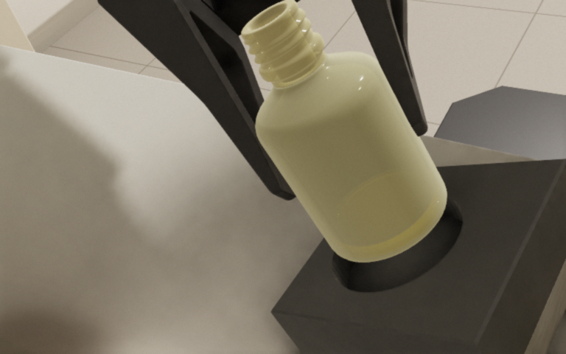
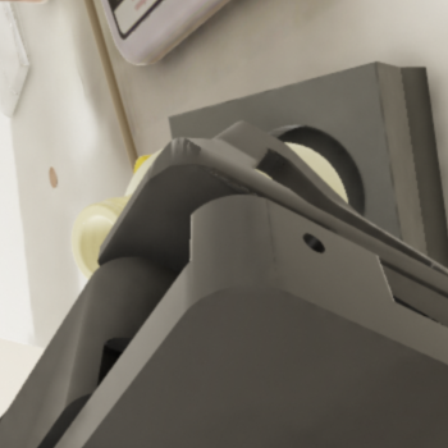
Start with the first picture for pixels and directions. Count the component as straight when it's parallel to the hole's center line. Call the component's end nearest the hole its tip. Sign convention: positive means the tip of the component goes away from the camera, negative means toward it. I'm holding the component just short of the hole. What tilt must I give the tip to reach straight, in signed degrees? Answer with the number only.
-2

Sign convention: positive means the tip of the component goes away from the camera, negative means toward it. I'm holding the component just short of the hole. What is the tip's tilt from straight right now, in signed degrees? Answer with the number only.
2

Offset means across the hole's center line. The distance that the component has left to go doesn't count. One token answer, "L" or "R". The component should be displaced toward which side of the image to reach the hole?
L

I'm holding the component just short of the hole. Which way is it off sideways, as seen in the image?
Right.

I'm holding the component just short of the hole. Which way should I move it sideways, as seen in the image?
Left.

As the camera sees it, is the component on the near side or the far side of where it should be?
the far side

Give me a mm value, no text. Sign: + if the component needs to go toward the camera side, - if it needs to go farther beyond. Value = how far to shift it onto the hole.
2.6

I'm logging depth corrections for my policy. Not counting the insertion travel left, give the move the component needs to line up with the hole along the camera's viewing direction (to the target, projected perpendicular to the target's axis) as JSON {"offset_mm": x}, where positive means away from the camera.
{"offset_mm": -2.6}
